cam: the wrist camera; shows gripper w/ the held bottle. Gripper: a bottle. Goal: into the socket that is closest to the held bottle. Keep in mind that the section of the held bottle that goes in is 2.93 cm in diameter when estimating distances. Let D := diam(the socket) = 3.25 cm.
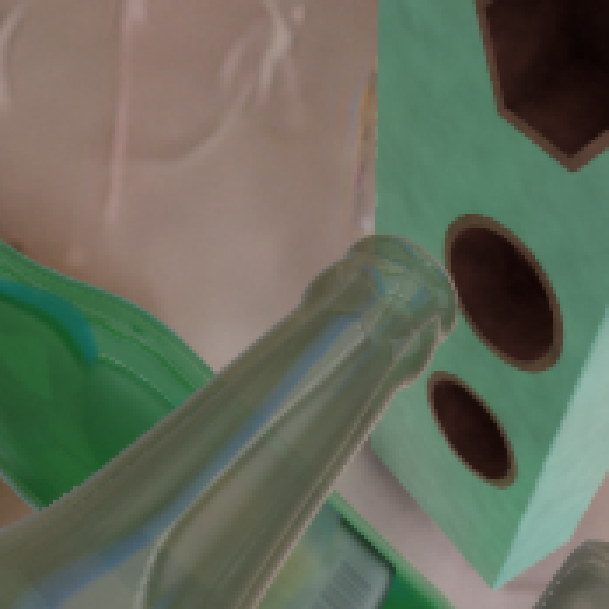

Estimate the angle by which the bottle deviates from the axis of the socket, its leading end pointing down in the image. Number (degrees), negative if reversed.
-14.5

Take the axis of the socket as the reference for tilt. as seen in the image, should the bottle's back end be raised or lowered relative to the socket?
it should be raised.

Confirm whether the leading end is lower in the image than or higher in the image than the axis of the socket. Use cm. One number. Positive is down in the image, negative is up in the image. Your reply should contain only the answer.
-1.28

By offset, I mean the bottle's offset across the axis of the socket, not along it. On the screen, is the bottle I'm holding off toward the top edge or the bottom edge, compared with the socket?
top

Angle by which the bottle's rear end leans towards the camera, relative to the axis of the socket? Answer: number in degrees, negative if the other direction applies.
10.2

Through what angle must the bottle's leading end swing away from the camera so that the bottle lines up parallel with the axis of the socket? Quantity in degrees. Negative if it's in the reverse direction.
-10.2

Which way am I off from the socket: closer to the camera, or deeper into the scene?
Closer to the camera.
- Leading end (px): [407, 282]
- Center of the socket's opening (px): [499, 296]
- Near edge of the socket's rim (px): [537, 275]
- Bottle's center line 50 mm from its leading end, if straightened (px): [203, 411]
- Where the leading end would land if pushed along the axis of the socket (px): [483, 234]
